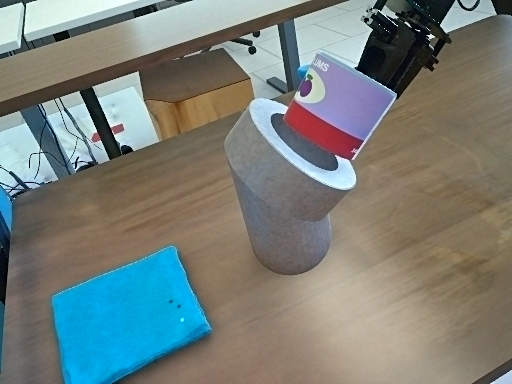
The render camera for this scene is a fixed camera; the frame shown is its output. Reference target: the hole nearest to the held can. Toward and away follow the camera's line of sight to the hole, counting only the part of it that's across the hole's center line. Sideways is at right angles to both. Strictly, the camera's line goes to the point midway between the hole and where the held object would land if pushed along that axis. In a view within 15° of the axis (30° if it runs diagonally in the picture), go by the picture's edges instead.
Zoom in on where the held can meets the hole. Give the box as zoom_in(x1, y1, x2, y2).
zoom_in(260, 50, 450, 240)
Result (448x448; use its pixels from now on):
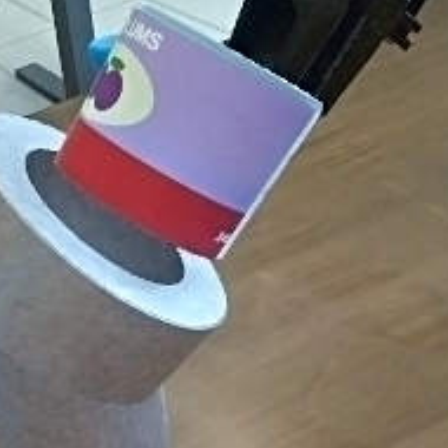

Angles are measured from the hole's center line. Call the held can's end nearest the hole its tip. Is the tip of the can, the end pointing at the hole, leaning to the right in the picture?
Yes

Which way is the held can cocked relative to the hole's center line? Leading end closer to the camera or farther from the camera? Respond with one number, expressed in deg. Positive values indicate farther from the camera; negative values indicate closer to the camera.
-9

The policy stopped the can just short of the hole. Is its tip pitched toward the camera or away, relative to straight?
Its tip is pitched toward the camera.
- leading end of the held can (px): (137, 208)
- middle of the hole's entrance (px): (106, 214)
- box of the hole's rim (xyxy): [25, 148, 184, 284]
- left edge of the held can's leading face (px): (54, 160)
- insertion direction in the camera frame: [-0.55, 0.68, 0.47]
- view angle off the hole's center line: 71°
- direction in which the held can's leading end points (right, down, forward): [-0.47, 0.82, 0.32]
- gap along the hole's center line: 8.3 mm
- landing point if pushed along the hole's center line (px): (121, 227)
